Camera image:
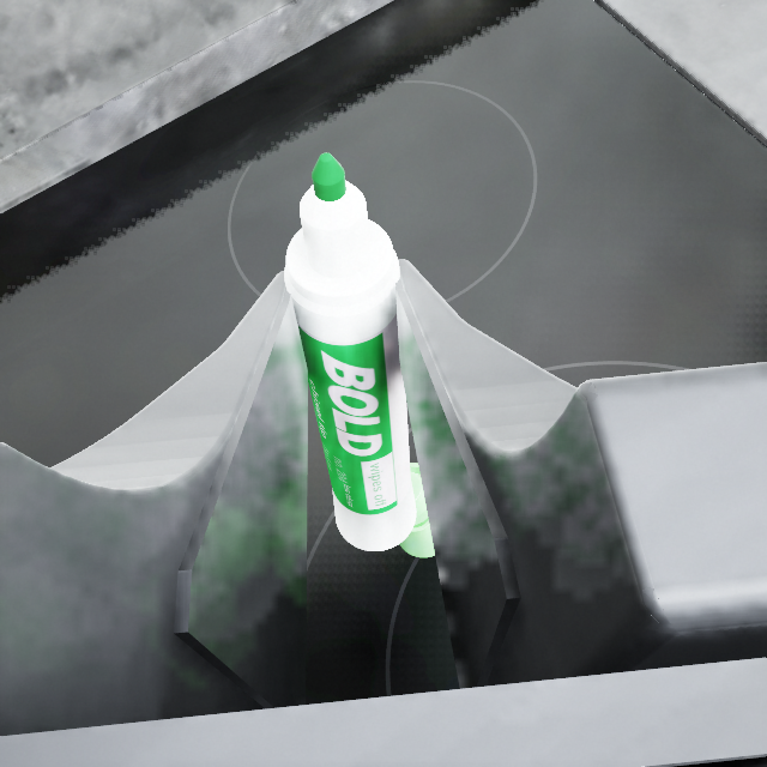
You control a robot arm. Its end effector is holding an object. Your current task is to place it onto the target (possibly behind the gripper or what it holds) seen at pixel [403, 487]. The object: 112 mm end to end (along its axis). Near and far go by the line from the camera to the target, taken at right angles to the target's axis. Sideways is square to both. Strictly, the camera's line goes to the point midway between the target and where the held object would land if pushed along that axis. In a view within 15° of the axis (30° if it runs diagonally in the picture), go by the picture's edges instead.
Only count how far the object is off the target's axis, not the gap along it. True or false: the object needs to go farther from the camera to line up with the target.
True
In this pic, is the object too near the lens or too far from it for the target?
Too near
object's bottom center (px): (375, 513)
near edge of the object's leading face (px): (394, 547)
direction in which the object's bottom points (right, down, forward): [0.05, 0.53, 0.85]
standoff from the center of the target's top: 3 mm
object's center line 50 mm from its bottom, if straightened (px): (313, 414)
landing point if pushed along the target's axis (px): (379, 519)
